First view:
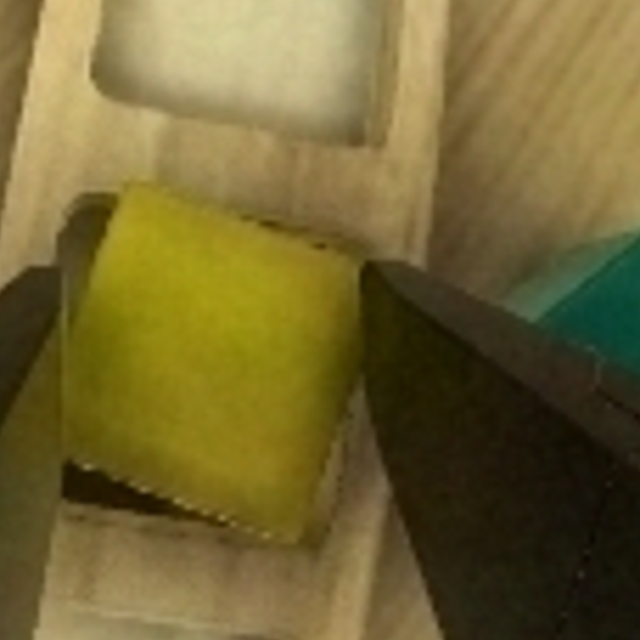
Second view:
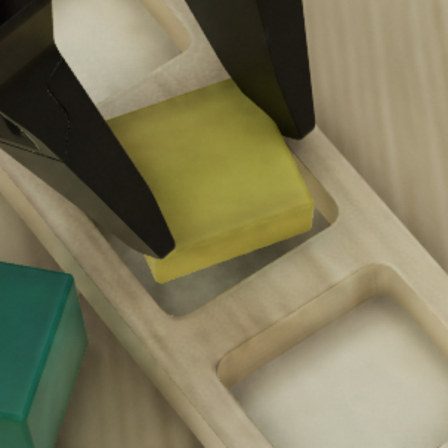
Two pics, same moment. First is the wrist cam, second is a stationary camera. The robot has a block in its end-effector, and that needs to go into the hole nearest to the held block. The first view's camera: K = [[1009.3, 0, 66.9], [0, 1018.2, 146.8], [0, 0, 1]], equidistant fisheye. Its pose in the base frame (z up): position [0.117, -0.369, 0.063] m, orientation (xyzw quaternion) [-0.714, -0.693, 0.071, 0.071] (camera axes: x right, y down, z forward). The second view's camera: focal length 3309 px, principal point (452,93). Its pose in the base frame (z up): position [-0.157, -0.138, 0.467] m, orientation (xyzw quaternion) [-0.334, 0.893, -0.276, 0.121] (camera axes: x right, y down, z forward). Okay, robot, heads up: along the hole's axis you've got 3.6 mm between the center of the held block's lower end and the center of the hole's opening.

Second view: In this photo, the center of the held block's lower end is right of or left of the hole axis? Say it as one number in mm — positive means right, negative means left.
0.4
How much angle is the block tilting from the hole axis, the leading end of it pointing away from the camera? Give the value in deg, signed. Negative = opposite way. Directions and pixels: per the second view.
6
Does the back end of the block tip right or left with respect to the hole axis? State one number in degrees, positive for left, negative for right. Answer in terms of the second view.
-6
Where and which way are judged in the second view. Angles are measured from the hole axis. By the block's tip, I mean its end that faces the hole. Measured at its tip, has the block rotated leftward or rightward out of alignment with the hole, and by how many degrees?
Leftward, 6°
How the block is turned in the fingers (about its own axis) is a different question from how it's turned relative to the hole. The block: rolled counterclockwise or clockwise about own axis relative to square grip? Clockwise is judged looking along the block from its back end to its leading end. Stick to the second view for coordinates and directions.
clockwise
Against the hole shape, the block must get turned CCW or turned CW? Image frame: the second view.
CCW
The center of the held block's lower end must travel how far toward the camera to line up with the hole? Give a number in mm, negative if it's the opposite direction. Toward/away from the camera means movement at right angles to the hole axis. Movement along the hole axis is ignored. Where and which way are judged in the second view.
-0.6
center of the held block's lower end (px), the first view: (202,368)
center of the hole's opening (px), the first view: (198,373)
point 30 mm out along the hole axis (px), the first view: (239,380)
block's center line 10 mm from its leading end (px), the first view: (212,356)
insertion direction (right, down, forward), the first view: [0.00, 0.20, 0.98]
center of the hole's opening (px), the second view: (203,198)
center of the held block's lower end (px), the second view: (203,190)
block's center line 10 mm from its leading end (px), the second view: (205,164)
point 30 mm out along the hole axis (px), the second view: (187,109)
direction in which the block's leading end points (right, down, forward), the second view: [-0.09, 0.51, 0.86]
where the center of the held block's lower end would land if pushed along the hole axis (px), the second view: (205,200)
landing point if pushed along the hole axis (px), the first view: (198,368)
